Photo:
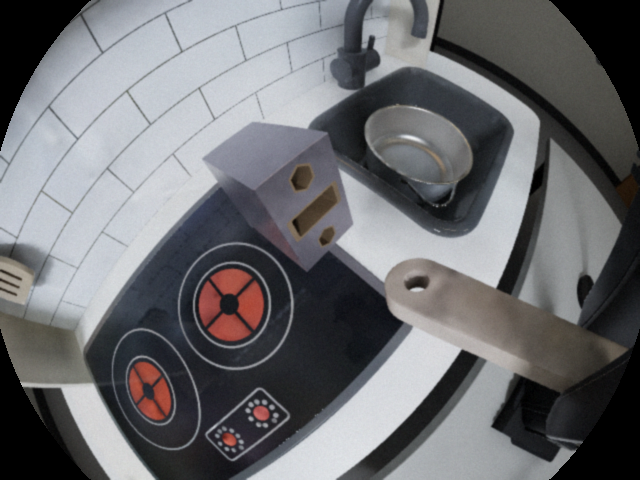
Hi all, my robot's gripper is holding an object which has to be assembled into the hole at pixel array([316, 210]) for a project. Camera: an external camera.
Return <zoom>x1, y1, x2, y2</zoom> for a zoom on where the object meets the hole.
<zoom>190, 100, 570, 480</zoom>
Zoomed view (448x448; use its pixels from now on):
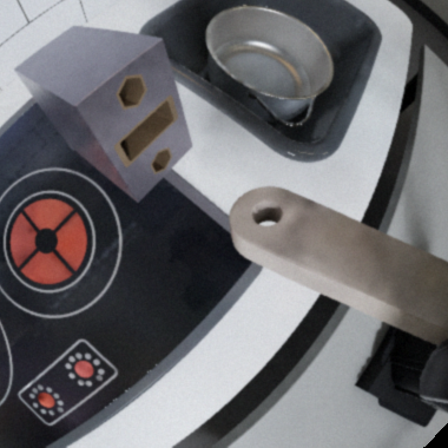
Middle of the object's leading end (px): [237, 209]
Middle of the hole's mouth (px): [148, 130]
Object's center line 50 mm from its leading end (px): [409, 288]
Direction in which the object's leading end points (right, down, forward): [-0.62, -0.27, 0.74]
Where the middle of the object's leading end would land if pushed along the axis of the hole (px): [155, 157]
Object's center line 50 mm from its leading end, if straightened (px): [386, 306]
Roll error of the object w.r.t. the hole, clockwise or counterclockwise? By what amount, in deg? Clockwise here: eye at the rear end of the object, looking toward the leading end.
Clockwise, 9°
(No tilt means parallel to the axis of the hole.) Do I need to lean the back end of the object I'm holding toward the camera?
No.
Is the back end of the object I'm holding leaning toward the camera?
Yes.
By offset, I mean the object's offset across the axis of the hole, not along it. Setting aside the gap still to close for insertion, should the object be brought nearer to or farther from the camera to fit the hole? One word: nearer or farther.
nearer
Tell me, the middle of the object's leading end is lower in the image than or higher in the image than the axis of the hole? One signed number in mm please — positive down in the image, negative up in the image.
6
